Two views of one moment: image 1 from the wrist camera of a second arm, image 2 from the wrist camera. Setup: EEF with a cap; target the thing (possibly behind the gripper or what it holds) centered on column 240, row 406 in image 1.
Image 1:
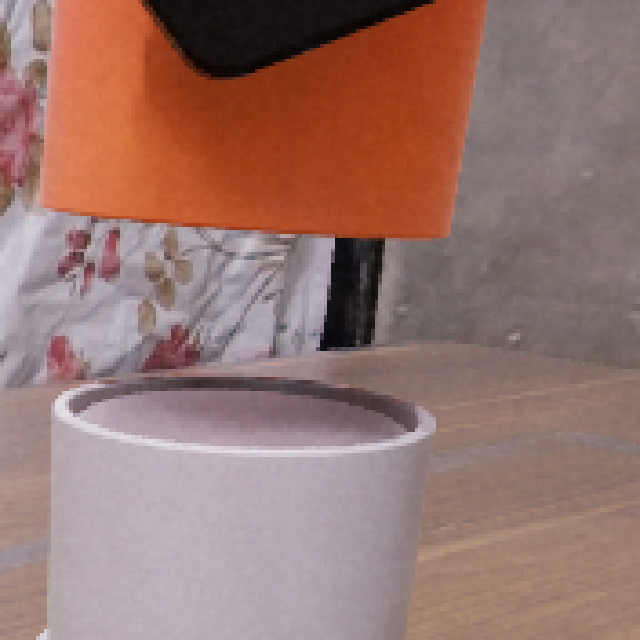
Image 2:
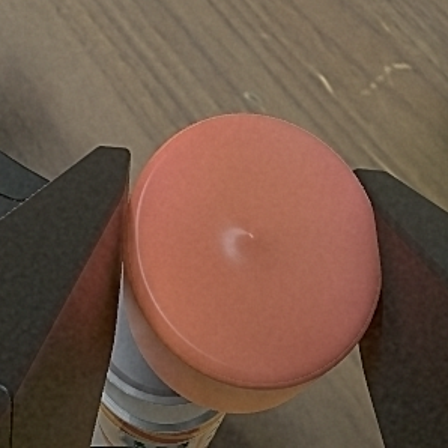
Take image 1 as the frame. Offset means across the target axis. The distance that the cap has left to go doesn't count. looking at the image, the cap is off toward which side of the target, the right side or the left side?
the left side

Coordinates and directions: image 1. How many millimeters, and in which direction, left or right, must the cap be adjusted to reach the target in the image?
1 mm, right

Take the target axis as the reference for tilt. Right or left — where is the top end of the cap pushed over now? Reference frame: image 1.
It is pushed over to the right.

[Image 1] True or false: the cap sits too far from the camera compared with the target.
True

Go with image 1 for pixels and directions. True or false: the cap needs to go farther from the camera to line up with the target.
False

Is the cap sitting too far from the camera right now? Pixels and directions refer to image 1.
Yes
